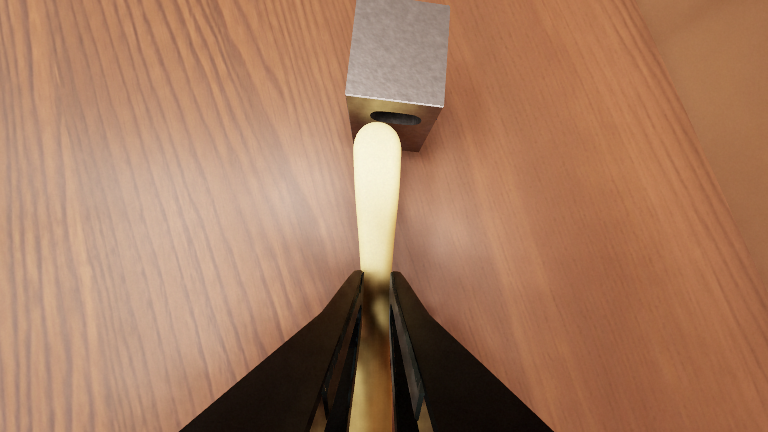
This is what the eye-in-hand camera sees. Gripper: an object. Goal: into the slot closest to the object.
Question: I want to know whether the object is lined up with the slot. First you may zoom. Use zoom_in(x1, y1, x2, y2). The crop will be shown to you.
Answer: zoom_in(240, 90, 470, 320)
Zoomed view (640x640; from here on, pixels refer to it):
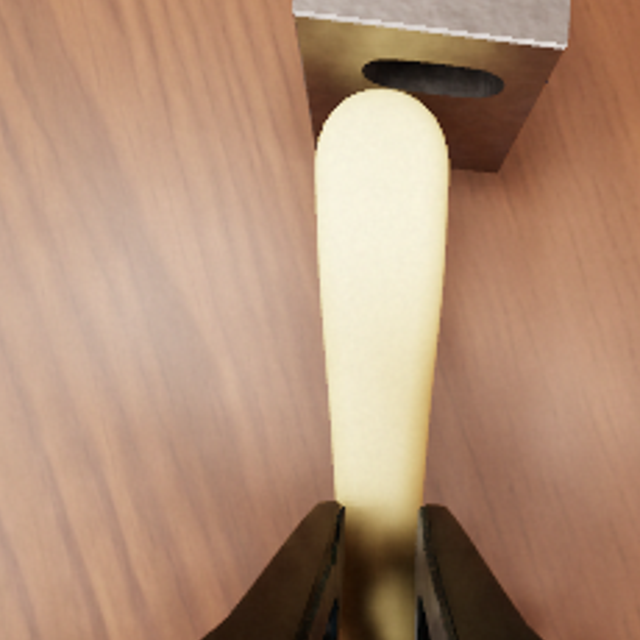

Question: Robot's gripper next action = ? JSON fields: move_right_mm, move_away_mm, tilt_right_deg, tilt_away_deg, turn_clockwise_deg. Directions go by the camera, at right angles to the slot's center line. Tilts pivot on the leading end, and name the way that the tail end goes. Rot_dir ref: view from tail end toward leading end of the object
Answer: {"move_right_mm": 8.2, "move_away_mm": -5.6, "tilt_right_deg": -5, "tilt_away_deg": 0, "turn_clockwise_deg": 0}

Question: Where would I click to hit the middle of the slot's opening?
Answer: (433, 79)

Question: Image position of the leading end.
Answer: (382, 92)

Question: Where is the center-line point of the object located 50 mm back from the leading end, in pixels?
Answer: (382, 384)

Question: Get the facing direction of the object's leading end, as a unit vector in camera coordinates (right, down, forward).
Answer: [0.00, -0.99, 0.12]

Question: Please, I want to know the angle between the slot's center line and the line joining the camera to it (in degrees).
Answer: 60 degrees

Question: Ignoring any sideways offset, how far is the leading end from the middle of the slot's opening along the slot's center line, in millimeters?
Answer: 0.2 mm

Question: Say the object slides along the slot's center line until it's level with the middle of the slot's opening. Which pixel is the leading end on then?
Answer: (382, 91)

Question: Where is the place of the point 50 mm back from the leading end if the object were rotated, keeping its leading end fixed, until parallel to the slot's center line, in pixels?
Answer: (352, 383)

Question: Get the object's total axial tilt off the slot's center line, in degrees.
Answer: 5 degrees

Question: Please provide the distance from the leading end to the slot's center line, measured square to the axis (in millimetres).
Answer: 10.0 mm
